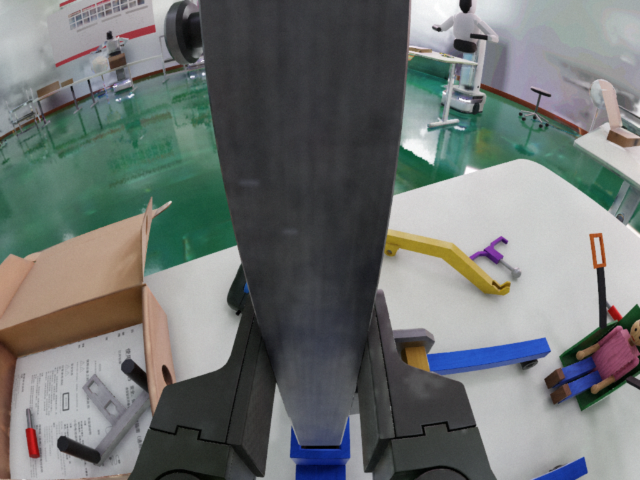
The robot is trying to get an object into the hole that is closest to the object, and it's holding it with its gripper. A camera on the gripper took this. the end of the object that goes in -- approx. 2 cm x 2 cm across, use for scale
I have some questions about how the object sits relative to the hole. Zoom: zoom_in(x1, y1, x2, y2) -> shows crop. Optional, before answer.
zoom_in(270, 380, 370, 480)
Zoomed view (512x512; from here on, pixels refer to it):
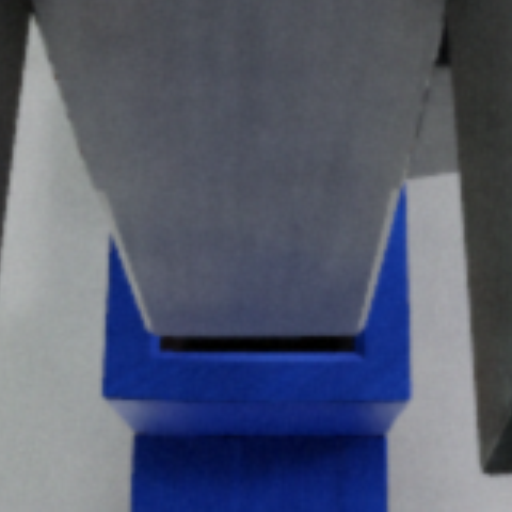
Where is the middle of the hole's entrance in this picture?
(258, 263)
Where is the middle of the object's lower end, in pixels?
(255, 240)
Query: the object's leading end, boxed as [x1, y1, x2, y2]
[146, 144, 364, 337]
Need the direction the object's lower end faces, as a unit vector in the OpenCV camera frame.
[0.01, 0.77, 0.64]
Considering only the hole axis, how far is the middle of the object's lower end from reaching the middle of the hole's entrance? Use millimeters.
Unclear from nearly end-on: roughly 10 to 28 mm. A look from the side would settle it.
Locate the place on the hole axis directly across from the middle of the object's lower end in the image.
(255, 221)
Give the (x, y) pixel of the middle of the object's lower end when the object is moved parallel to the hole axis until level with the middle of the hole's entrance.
(257, 280)
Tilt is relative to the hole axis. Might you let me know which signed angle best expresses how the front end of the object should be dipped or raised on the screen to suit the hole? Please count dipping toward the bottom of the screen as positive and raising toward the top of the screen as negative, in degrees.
-2°
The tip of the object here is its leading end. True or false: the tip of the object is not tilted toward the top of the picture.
True
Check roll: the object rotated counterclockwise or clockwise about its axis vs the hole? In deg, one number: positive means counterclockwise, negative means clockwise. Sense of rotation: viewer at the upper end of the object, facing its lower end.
1
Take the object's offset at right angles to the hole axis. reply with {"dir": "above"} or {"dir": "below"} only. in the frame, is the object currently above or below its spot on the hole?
{"dir": "below"}
